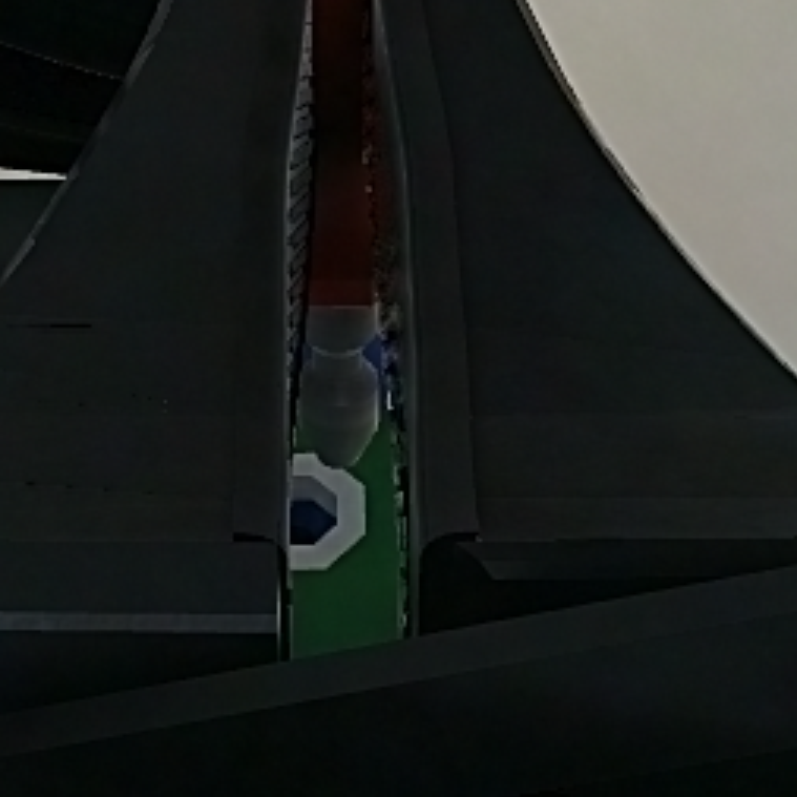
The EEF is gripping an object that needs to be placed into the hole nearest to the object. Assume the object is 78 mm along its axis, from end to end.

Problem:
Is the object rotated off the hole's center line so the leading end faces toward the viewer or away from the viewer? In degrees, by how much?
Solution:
9.4° toward
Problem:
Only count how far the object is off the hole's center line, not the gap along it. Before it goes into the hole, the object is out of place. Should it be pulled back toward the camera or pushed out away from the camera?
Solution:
Pushed out
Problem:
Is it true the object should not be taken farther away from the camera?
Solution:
No
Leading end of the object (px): (338, 456)
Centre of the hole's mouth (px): (295, 510)
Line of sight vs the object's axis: 47.4°
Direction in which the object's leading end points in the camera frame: [0.02, 0.89, 0.46]
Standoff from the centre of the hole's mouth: 12.2 mm
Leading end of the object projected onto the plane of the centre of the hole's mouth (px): (338, 556)
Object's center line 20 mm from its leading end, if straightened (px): (337, 275)
